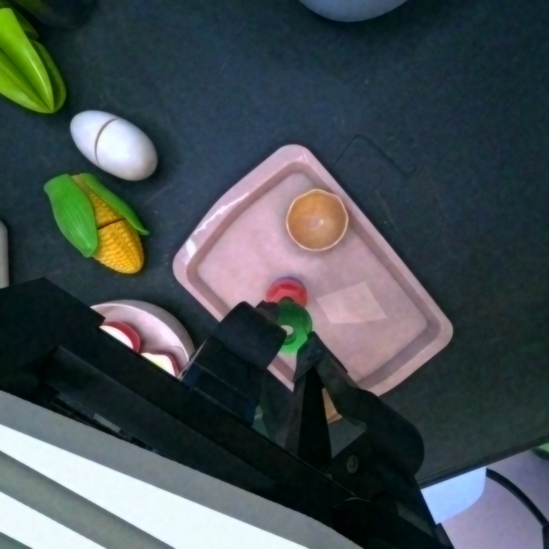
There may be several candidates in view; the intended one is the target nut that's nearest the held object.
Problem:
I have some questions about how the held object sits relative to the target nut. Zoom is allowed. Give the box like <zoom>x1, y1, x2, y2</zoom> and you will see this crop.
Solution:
<zoom>240, 260, 340, 360</zoom>
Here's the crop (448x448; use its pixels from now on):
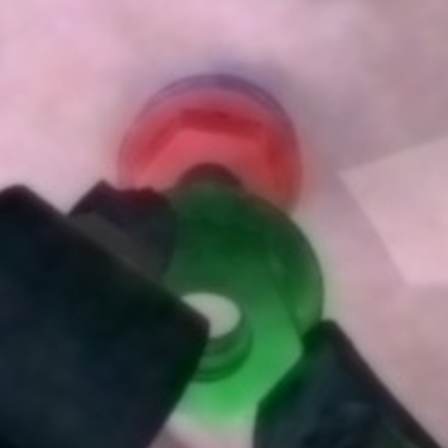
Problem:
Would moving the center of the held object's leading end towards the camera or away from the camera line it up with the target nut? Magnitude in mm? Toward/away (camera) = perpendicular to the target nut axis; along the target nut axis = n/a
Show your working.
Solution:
Leading end at (203, 292), target nut at (209, 198)
Gap along the axis ≈ 32.3 mm
Pushed straight on, it lands at (203, 208)
Its miss has a component of 10.0 px away from the camera
Scale that way ≈ 5.38 px/mm
Offset = 10.0 / 5.38 = 1.9 mm
Answer: 1.9 mm towards
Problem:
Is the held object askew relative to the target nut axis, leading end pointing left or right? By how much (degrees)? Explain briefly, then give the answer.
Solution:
Leading end at (203, 292)
10 mm back along its center line: (203, 326)
If it were straight, that would be at (203, 326)
The difference has a component of 0.2 px left
At about 7.39 px/mm, that's 0.2 / 7.39 = 0.0 mm
Its rear end leans asin(0.0 / 10) = 0° that way
Answer: 0°
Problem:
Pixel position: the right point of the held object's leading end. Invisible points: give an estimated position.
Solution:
(323, 293)
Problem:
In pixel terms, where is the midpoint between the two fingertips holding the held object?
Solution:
(213, 287)
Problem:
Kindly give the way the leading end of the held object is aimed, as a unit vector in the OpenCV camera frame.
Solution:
[0.05, -0.26, 0.97]
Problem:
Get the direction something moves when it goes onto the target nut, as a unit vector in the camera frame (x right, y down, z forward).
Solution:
[0.05, -0.24, 0.97]
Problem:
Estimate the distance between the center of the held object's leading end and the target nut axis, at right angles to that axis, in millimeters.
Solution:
2.1
